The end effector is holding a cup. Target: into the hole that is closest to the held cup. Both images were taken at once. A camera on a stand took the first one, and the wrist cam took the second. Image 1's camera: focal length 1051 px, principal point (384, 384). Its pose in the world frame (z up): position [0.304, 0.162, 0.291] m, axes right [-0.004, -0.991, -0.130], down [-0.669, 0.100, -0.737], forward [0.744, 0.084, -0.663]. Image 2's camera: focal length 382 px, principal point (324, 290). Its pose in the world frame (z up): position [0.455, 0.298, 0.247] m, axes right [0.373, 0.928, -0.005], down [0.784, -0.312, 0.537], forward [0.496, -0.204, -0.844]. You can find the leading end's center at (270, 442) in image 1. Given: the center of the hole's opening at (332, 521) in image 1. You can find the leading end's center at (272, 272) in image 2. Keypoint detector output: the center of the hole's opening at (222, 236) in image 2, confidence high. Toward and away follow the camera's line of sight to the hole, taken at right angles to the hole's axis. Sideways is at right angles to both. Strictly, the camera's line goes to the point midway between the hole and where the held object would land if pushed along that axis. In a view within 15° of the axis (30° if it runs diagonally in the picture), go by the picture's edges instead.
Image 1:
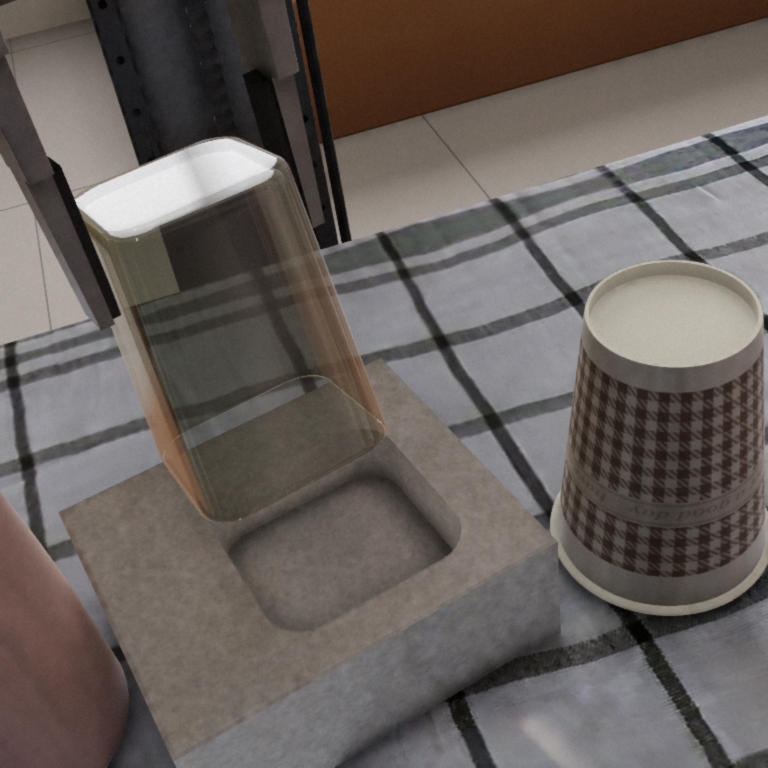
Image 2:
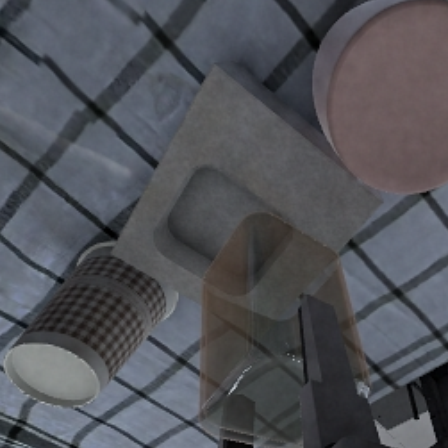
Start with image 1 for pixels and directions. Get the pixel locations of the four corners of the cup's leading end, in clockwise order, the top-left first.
(151, 447), (315, 366), (401, 436), (216, 536)
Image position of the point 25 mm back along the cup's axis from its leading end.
(246, 378)
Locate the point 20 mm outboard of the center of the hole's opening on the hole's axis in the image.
(321, 477)
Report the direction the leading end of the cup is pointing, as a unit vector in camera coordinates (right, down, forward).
[0.25, 0.83, 0.51]
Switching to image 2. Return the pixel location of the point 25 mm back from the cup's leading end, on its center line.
(275, 300)
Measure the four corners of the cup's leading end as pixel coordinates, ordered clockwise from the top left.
(253, 201), (348, 257), (286, 327), (194, 288)
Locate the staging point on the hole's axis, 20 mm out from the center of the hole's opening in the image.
(214, 252)
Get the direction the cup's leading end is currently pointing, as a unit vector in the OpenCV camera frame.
[-0.17, -0.62, 0.76]
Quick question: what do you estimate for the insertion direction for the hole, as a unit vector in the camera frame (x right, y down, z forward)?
[0.01, -0.54, 0.84]
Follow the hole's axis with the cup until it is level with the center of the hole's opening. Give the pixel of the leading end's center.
(274, 264)
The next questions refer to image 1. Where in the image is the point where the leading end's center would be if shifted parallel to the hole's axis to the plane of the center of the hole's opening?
(276, 462)
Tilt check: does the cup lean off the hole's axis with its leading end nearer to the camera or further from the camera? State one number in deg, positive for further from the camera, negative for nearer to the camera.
-12
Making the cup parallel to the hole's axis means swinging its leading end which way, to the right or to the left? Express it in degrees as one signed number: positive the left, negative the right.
4
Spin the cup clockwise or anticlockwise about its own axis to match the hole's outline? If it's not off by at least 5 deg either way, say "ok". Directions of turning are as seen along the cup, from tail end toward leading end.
ok
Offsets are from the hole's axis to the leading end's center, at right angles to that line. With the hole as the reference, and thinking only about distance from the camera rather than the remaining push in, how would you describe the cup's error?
Further from the camera than the target
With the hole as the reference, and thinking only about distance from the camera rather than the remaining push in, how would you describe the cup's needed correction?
Closer to the camera
